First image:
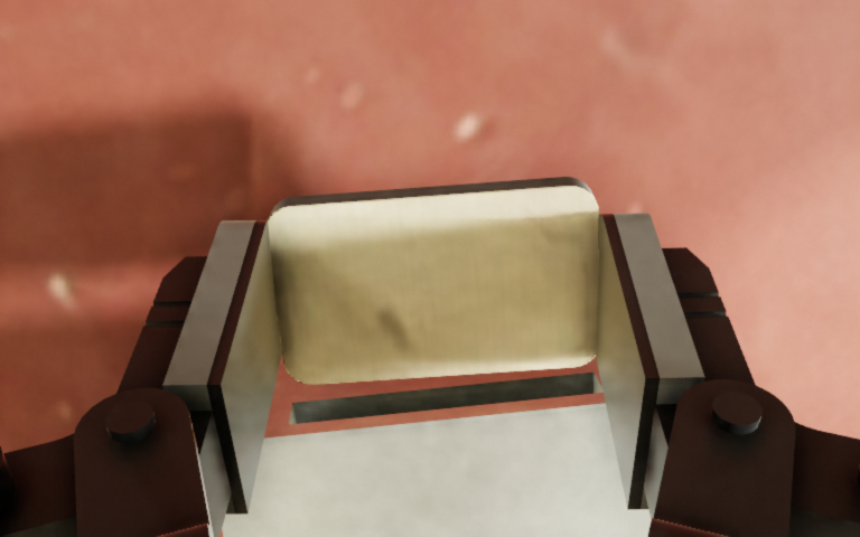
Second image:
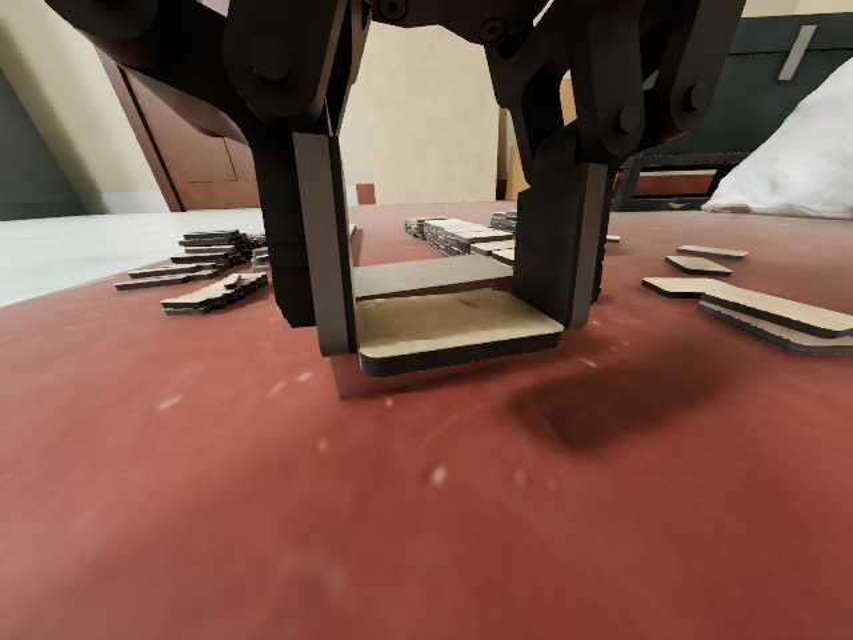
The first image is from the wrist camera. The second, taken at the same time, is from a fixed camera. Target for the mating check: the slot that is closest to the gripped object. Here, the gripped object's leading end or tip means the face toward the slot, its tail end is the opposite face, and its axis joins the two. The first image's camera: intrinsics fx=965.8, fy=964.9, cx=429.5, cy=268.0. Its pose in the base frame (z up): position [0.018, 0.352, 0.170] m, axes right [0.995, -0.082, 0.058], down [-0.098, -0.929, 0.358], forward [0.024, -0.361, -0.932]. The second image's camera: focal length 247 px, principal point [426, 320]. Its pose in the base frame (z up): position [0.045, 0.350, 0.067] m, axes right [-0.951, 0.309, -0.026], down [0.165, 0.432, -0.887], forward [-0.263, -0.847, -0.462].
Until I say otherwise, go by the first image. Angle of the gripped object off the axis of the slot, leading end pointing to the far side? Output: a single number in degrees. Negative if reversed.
0
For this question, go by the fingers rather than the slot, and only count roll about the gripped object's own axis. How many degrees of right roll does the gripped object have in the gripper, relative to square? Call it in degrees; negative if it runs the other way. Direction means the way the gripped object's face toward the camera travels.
0
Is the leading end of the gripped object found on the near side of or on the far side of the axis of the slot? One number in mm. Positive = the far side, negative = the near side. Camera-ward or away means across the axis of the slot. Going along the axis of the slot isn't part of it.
-4.7
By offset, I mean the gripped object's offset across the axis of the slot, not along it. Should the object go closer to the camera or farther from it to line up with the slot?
Farther
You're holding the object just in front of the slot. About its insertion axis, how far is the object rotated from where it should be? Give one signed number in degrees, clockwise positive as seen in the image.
+4°
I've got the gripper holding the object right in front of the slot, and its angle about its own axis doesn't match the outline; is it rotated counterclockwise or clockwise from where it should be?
It's rotated 4° clockwise from where it should be.
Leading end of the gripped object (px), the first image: [443, 369]
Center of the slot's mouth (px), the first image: [445, 397]
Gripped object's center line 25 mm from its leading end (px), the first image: [430, 215]
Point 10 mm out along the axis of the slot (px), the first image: [440, 341]
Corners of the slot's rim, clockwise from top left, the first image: [292, 402], [594, 372], [603, 392], [288, 424]
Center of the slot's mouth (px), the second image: [426, 306]
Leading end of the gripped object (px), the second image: [434, 302]
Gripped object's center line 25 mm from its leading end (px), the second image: [471, 343]
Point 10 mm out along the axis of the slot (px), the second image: [436, 319]
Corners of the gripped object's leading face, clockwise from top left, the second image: [356, 300], [499, 289], [497, 303], [357, 316]
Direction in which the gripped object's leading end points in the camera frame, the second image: [-0.31, -0.43, 0.85]
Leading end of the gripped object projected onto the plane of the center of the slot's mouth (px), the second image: [426, 293]
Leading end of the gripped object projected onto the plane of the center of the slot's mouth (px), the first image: [446, 412]
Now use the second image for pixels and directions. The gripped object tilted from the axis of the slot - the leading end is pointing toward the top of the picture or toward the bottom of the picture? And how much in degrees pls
0 deg
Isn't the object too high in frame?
Yes
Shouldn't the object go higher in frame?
No
